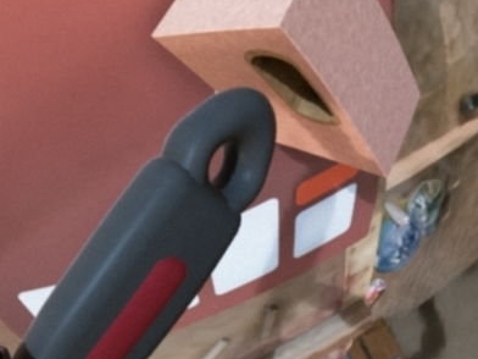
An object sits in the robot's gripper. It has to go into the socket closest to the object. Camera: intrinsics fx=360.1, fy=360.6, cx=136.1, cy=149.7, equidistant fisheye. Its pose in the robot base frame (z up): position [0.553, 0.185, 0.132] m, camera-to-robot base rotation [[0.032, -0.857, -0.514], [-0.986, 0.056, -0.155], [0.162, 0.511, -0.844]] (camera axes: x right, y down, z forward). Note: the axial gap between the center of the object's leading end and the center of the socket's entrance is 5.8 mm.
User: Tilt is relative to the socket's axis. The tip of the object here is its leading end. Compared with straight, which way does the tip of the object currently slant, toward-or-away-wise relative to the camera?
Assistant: Away from the camera
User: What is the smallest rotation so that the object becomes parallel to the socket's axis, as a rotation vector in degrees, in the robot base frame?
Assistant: [-1, -3, 4]
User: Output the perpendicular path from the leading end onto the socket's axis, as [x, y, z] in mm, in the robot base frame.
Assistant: [-2.6, -5.7, 3.7]
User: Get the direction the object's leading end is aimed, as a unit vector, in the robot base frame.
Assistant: [0.67, -0.62, -0.41]
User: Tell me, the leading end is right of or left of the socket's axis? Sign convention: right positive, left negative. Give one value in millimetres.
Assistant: -7.2
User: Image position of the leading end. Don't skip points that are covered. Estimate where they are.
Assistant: [259, 93]
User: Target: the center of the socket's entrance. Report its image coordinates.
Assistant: [294, 90]
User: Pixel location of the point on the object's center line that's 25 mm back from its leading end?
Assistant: [206, 179]
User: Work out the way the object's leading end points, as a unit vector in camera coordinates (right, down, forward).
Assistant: [0.56, -0.82, 0.10]
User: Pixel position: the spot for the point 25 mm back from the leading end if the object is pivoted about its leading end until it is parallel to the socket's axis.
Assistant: [208, 181]
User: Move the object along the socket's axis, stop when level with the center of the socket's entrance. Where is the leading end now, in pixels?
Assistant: [270, 74]
